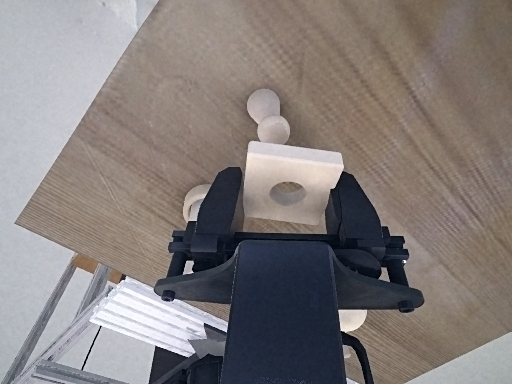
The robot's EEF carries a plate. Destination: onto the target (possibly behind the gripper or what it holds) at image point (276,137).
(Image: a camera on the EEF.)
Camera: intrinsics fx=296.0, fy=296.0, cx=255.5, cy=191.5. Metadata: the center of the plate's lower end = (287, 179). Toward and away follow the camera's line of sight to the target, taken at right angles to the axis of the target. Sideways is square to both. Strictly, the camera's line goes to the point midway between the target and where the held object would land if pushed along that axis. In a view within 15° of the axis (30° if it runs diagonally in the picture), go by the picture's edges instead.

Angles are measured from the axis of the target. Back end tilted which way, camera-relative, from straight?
Away from the camera.
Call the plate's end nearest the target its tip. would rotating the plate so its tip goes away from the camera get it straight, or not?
yes
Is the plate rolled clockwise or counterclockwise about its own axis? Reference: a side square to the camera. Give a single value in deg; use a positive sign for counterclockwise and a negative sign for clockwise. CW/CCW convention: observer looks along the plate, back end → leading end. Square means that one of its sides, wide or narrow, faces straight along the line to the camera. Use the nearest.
-10
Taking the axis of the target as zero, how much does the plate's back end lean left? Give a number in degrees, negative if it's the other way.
14
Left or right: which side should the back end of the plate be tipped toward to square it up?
Right
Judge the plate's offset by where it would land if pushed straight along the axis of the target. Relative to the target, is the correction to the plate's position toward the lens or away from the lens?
Toward the lens
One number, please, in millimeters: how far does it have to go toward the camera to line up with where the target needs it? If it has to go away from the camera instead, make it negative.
+9 mm
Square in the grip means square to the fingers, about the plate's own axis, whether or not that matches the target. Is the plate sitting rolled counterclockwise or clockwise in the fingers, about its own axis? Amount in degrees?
clockwise, 9°
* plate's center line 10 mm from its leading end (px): (287, 194)
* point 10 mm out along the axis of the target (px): (278, 144)
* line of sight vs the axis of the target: 25°
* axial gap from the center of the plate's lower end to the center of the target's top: 32 mm
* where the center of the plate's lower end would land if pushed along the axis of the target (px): (277, 152)
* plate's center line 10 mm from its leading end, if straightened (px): (291, 190)
